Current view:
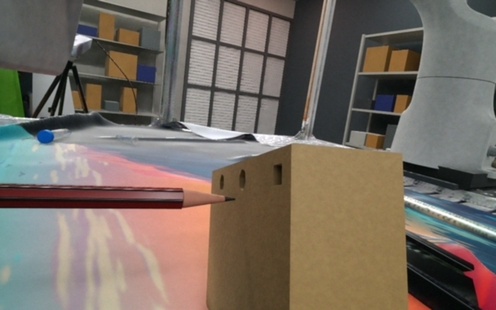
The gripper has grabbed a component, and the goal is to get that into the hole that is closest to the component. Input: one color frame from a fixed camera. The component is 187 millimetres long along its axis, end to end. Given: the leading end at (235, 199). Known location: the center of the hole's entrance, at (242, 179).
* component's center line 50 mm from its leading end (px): (80, 196)
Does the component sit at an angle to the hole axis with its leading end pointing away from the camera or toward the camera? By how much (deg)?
0 degrees
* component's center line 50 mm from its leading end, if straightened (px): (81, 194)
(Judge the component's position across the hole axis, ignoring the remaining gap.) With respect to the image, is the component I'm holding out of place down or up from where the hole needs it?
down
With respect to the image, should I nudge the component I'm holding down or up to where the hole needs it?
up
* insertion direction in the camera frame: [0.95, 0.07, 0.31]
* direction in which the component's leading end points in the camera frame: [0.95, 0.06, 0.31]
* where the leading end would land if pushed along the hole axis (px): (240, 199)
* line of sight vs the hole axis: 73 degrees
